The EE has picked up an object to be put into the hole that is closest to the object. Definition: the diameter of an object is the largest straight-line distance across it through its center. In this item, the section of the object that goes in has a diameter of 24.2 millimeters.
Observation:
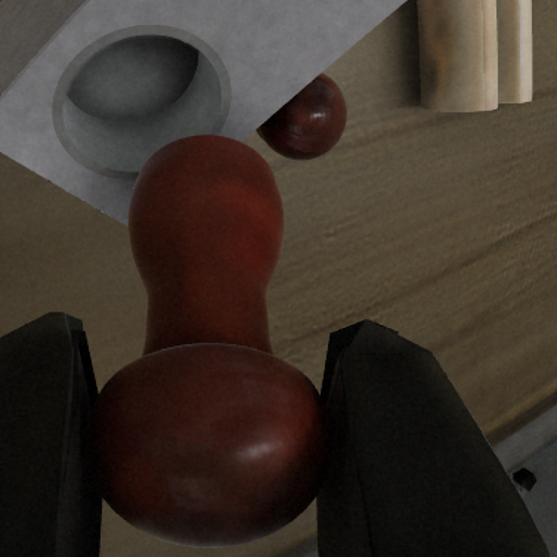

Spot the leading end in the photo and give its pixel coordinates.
[206, 192]
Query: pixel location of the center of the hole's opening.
[143, 107]
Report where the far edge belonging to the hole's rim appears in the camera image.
[165, 166]
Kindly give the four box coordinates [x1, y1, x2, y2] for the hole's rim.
[63, 35, 221, 171]
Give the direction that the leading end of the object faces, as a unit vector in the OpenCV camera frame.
[-0.03, -0.69, 0.72]
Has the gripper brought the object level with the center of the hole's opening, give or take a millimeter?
no
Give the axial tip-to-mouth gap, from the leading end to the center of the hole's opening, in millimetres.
8 mm
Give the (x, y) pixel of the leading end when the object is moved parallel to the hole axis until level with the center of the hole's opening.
[194, 162]
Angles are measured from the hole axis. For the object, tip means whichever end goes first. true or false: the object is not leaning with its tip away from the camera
false
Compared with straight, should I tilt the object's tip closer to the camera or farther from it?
Closer to the camera.
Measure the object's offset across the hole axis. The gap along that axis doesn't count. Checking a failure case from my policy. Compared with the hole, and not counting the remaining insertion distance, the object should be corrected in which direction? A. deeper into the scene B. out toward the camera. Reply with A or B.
B
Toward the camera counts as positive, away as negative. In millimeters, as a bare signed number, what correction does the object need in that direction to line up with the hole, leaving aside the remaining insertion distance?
14
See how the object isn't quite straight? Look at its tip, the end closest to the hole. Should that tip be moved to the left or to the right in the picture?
Left
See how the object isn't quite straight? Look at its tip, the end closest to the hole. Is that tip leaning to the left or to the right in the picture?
Right
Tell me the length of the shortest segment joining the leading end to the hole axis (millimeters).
15 mm
